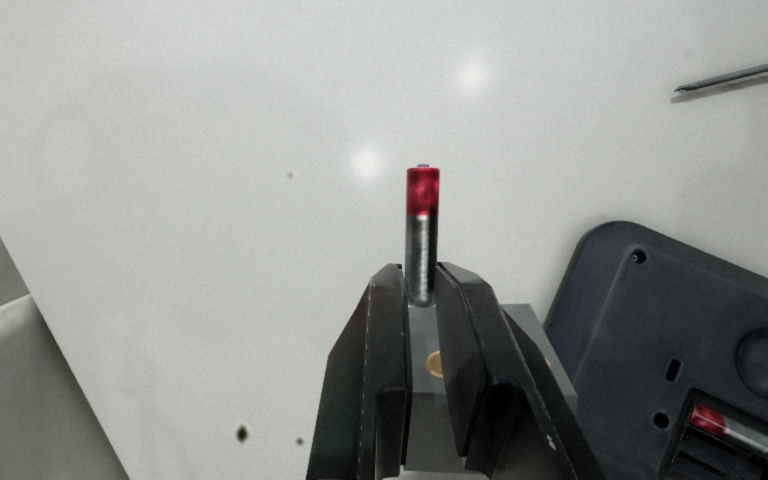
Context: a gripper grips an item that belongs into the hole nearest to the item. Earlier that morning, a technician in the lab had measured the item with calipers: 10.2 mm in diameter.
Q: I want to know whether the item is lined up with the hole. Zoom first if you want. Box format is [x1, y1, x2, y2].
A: [280, 120, 580, 420]
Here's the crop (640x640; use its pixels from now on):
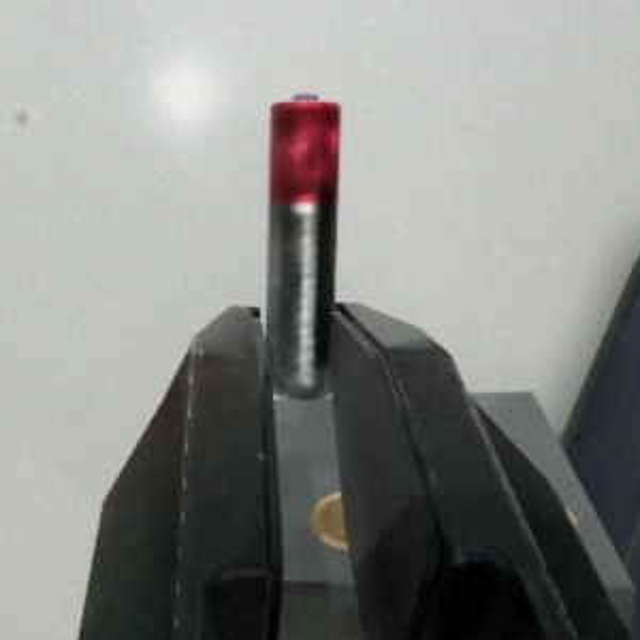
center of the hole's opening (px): (352,518)
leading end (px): (298,392)
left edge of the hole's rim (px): (317,520)
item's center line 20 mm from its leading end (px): (301,262)
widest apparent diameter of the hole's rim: 70 px
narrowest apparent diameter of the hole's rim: 48 px
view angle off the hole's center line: 49 degrees
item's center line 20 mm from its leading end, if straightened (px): (286,270)
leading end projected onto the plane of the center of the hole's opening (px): (310,524)
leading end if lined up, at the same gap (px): (343,386)

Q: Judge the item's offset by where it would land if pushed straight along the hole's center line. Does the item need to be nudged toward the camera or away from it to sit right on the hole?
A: Away from it

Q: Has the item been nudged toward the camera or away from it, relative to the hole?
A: Toward it

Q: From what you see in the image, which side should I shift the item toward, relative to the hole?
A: The right

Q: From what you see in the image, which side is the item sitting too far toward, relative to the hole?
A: The left

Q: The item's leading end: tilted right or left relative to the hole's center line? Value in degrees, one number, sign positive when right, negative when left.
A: -6

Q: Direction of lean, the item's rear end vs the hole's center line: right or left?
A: right

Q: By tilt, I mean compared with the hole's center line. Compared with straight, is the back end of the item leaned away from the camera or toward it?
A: Away from the camera
